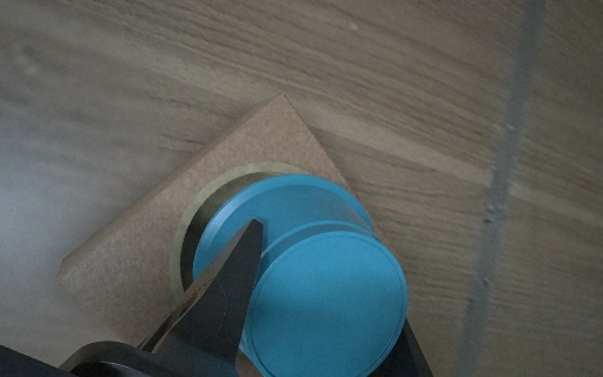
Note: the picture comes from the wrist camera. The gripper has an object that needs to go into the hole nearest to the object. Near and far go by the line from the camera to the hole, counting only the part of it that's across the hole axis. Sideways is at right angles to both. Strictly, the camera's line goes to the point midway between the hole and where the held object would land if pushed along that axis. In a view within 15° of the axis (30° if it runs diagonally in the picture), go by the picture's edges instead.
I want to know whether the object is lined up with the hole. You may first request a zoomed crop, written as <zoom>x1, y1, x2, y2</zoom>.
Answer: <zoom>50, 27, 400, 377</zoom>
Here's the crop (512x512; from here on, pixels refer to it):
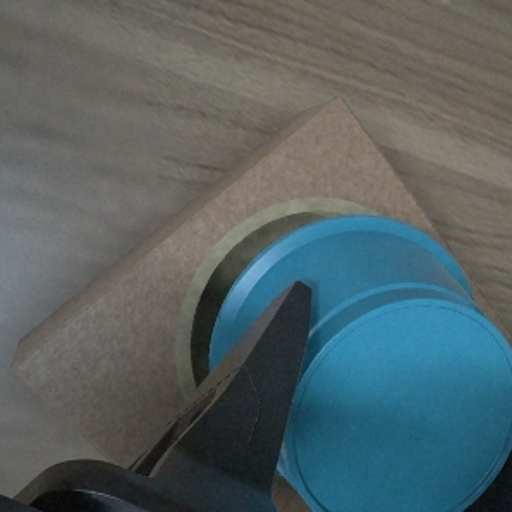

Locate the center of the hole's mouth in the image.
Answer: (320, 338)

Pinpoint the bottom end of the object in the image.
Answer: (350, 351)

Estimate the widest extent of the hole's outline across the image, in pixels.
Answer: 260

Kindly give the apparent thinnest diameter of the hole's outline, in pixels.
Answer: 234

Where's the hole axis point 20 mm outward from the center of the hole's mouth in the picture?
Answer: (345, 350)

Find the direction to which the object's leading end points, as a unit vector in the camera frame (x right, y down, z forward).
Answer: [-0.33, -0.19, 0.92]

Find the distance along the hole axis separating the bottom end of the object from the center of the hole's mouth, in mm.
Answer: 26.3

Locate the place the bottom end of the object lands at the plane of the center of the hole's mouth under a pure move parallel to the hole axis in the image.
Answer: (316, 335)

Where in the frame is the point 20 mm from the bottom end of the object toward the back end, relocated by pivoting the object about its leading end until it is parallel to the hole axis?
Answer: (383, 366)

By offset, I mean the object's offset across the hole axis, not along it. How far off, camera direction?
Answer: 1.4 mm too close to the camera.

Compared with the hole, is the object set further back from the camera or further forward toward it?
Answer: Further forward

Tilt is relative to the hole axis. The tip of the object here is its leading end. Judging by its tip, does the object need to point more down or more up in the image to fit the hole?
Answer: down

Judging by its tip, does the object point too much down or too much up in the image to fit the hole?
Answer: up

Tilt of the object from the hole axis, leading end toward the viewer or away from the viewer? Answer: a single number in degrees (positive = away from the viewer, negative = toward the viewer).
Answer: 0
